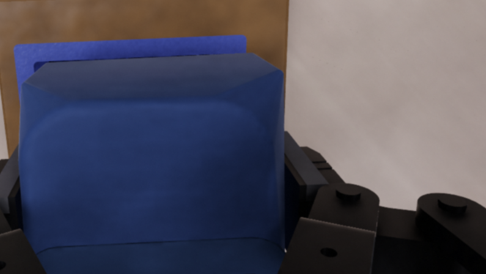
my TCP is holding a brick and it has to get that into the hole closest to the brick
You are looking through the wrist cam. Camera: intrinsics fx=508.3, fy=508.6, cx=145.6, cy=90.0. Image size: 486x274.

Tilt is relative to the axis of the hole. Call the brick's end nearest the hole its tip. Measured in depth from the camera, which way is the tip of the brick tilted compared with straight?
Away from the camera
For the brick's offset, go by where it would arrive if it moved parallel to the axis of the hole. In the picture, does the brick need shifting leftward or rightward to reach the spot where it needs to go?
It needs shifting leftward.
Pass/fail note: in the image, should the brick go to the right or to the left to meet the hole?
To the left
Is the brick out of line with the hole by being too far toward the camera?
Yes
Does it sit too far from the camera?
No.
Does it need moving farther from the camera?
Yes.
